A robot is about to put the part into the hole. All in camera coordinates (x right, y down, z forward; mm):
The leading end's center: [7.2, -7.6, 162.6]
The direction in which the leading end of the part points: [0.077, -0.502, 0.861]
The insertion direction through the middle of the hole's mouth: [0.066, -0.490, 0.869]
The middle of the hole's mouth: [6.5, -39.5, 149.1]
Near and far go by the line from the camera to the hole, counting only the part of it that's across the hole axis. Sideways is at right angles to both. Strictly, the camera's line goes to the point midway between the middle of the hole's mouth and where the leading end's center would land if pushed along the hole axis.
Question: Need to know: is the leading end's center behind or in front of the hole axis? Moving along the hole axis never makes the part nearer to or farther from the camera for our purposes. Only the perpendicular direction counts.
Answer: behind
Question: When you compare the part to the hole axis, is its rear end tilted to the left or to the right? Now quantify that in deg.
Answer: left, 1°
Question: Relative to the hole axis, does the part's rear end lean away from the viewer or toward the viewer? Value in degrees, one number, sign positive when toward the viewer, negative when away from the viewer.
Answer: -1
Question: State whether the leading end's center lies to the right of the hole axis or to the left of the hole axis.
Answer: right
